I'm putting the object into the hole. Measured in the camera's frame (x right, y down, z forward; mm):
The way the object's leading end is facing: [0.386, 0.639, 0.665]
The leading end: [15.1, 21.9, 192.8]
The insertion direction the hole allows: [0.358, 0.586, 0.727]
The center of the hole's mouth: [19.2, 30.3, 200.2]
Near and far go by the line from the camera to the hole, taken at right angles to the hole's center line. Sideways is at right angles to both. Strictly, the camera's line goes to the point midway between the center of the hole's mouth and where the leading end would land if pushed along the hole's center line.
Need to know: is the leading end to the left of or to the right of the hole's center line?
right

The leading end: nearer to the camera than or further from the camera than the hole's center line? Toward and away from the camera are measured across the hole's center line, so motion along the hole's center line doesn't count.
further

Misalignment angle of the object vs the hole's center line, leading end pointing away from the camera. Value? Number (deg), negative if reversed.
-5
